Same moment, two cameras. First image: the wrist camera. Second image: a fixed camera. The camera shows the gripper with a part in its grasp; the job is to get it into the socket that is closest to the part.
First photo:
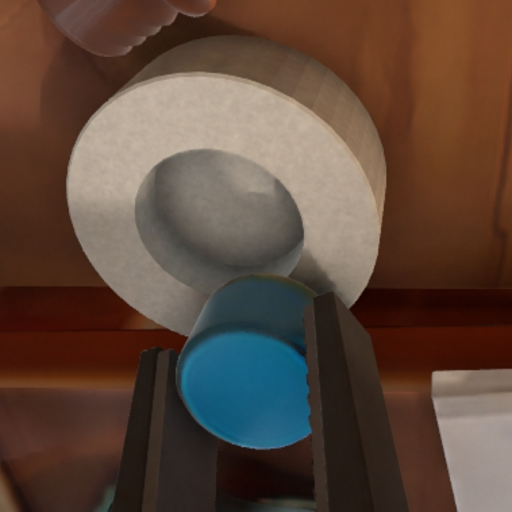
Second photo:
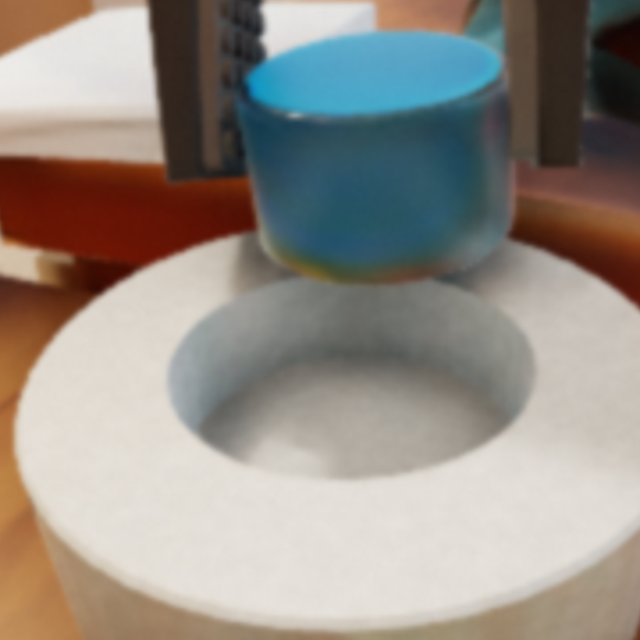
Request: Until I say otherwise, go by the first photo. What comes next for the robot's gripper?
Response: Tilt the part's back end 6° away from the camera, pivoting on its leading end. Move the part 19.3 mm left and 20.4 mm towards the camera. Then guide it straight in.
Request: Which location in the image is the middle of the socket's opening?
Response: (218, 227)
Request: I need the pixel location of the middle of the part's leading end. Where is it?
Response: (269, 332)
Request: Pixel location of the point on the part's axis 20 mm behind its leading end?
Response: (250, 389)
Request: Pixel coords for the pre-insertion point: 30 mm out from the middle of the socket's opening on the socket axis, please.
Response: (172, 317)
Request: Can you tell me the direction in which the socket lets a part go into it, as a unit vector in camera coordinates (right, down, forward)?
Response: [0.17, -0.51, 0.84]
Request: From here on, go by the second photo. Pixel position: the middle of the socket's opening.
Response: (351, 357)
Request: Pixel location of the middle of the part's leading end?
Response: (386, 218)
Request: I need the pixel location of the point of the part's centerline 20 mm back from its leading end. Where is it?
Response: (373, 71)
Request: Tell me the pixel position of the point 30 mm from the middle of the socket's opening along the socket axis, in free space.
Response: (343, 67)
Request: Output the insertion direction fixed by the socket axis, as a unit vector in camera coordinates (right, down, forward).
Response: [-0.02, 0.76, 0.65]
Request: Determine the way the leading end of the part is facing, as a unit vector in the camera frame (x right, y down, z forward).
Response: [0.05, 0.70, 0.71]
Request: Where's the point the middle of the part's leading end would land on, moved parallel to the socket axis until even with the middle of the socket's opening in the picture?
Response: (386, 238)
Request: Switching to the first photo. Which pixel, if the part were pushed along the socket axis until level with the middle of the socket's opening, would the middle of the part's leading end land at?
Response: (272, 324)
